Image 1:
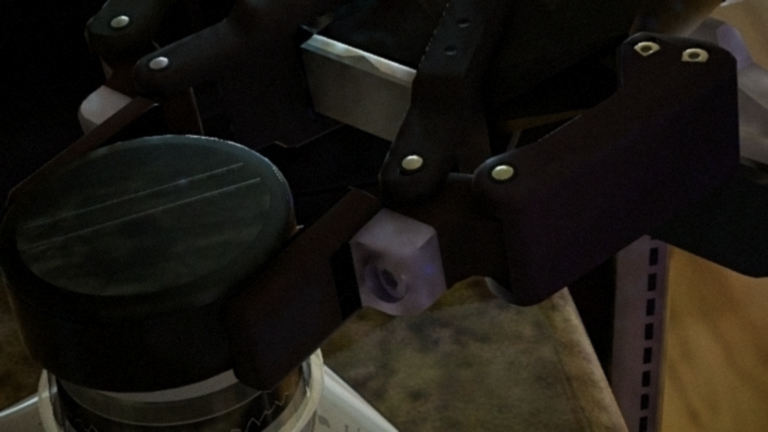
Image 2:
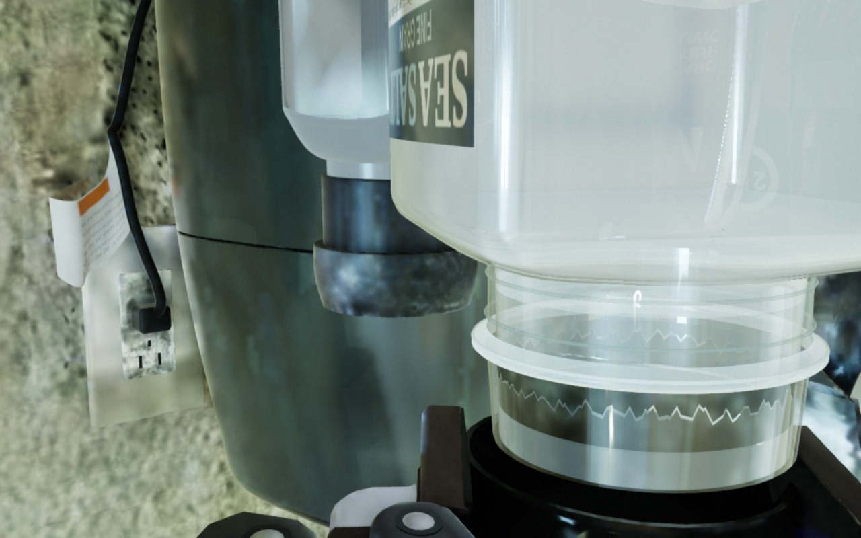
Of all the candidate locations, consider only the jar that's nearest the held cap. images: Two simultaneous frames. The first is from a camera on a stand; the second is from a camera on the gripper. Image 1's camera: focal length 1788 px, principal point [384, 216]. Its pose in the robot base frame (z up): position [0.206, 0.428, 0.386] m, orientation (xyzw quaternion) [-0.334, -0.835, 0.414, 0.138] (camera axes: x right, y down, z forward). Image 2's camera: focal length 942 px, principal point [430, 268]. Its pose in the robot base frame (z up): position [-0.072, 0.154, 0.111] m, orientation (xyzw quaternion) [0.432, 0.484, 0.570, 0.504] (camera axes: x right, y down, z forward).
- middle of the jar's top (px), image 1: [171, 317]
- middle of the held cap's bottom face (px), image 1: [162, 297]
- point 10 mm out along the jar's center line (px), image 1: [165, 277]
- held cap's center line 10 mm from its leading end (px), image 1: [152, 255]
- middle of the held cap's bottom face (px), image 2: [624, 455]
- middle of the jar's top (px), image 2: [640, 435]
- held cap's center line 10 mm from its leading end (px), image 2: [619, 512]
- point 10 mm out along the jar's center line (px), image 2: [638, 492]
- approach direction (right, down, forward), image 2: [0.00, -0.99, -0.16]
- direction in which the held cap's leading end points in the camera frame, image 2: [0.06, -0.98, -0.17]
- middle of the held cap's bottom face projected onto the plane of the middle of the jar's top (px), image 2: [625, 436]
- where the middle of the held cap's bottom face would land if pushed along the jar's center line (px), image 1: [164, 310]

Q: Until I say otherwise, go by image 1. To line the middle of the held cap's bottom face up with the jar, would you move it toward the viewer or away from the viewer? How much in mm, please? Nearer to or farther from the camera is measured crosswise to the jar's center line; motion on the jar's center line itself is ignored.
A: toward, 2 mm

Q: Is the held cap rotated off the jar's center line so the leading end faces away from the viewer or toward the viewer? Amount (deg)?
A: toward, 3 degrees

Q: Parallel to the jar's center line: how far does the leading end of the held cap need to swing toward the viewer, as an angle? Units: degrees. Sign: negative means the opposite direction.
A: -3

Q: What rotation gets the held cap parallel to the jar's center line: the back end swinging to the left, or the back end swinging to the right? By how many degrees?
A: right, 3 degrees
